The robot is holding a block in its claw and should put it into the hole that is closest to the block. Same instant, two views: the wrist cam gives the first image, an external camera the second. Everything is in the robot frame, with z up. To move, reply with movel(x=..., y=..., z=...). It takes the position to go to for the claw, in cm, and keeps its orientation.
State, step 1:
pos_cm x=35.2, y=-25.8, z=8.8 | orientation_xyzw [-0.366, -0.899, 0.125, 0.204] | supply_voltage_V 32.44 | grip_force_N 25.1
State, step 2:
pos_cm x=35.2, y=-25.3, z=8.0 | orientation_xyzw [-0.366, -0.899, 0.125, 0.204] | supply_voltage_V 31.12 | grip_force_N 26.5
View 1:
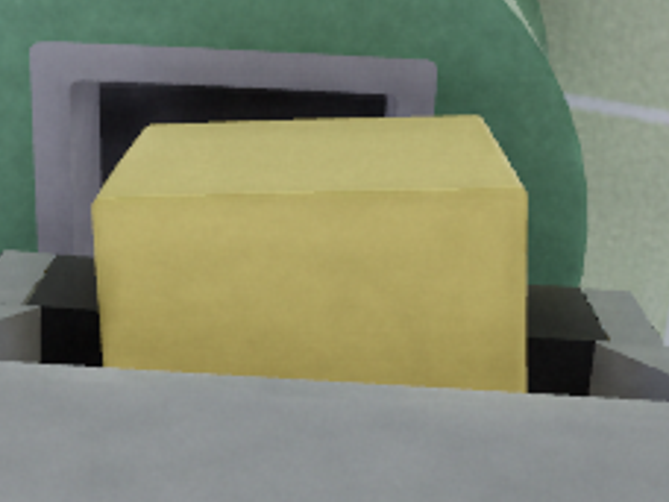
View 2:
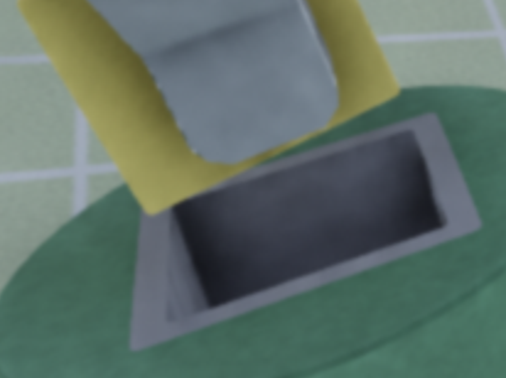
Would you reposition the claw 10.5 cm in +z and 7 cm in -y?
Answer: movel(x=35.2, y=-32.3, z=18.5)
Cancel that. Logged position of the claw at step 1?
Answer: x=35.2, y=-25.8, z=8.8
